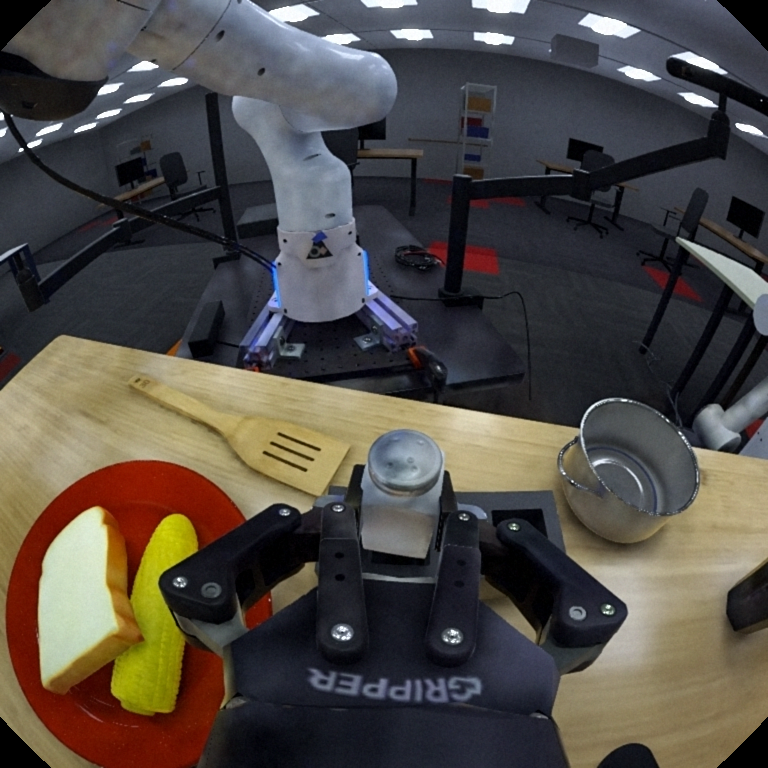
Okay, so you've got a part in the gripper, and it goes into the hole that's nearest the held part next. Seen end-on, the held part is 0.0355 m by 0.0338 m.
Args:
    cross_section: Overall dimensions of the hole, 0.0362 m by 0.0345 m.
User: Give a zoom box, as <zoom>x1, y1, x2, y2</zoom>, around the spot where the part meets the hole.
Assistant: <zoom>290, 390, 510, 610</zoom>
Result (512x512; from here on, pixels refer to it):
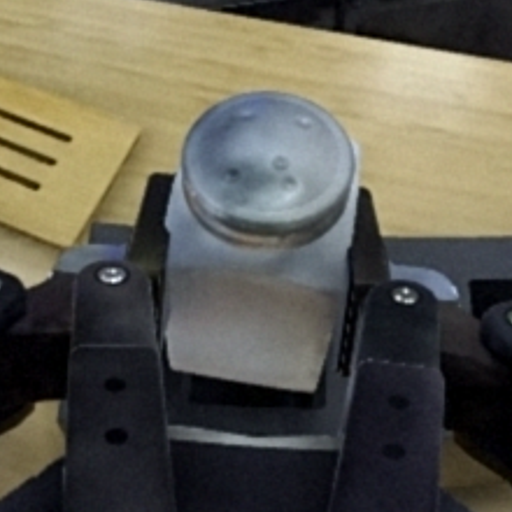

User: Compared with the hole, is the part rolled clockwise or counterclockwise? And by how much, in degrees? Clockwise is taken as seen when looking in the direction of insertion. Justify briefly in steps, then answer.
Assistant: Across its lower end, its midline runs from x=185, y=304 to x=324, y=326
Matched to the hole, that would run from x=184, y=312 to x=325, y=318
So it's rolled about 7° clockwise
Answer: 7° clockwise

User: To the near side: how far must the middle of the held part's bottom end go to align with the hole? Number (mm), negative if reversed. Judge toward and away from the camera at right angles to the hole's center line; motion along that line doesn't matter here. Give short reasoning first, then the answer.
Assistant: Lower end at x=254, y=316, hole at x=256, y=339
Gap along the axis ≈ 8.2 mm
Pushed straight in, it lands at x=253, y=330
Its miss has a component of 9.0 px to the far side
Scale that way ≈ 3.59 px/mm
Offset = 9.0 / 3.59 = 2.5 mm
Answer: 2.5

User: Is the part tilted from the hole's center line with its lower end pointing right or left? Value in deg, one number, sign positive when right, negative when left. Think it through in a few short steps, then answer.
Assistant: Lower end at x=254, y=316
50 mm back along its center line: x=264, y=205
If it were straight, that would be at x=263, y=204
The difference has a component of 1.0 px right
At about 5.26 px/mm, that's 1.0 / 5.26 = 0.2 mm
Its top leans asin(0.2 / 50) = 0° that way
Answer: 0

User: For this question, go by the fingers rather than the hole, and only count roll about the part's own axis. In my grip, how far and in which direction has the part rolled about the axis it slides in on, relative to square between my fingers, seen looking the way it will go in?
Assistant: 7° clockwise

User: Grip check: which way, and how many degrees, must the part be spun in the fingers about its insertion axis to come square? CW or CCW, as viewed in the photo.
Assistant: CCW 7°
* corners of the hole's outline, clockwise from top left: x=192, y=273, x=325, y=278, x=326, y=409, x=179, y=402
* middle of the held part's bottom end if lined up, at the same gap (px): x=257, y=325
